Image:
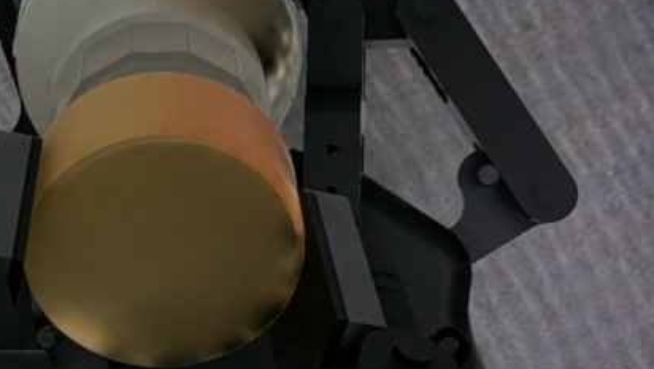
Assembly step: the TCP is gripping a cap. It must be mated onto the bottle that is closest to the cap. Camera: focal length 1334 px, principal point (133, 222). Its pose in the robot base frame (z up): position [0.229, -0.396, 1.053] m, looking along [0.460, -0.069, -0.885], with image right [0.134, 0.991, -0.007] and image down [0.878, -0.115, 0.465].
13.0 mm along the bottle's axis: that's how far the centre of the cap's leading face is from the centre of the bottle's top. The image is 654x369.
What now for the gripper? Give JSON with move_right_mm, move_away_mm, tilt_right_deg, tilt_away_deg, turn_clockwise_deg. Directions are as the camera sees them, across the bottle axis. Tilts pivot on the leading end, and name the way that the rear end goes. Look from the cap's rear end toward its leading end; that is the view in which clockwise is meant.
{"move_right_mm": 0.1, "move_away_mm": -0.7, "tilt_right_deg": 0, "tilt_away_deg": -4, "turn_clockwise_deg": 0}
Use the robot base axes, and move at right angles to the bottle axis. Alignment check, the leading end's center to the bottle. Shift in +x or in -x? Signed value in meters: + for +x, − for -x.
-0.001
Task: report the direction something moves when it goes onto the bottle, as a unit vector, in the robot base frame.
[0.00, 0.00, -1.00]
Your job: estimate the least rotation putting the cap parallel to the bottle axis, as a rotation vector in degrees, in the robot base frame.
[0, -4, 0]
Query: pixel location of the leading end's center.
(161, 192)
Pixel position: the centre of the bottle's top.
(161, 152)
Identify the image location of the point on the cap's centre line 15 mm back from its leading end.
(163, 245)
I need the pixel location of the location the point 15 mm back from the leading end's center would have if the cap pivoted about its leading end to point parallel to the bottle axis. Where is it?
(162, 239)
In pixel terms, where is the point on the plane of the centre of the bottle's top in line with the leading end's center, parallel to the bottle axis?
(160, 156)
